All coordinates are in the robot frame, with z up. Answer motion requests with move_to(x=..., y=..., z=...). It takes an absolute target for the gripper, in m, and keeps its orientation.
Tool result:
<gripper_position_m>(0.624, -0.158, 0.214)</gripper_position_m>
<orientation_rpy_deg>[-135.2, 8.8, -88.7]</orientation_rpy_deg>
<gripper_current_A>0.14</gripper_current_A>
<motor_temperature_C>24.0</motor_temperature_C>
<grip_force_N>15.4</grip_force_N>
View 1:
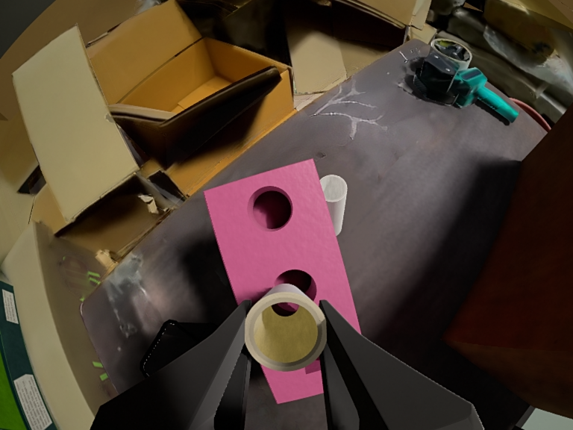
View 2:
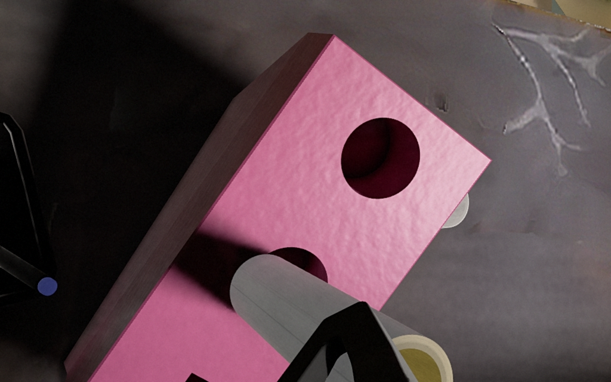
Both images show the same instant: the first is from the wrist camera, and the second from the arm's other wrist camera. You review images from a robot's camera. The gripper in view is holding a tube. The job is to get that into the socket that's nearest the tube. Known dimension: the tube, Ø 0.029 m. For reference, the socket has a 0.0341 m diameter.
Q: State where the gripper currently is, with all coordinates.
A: (0.624, -0.158, 0.214)
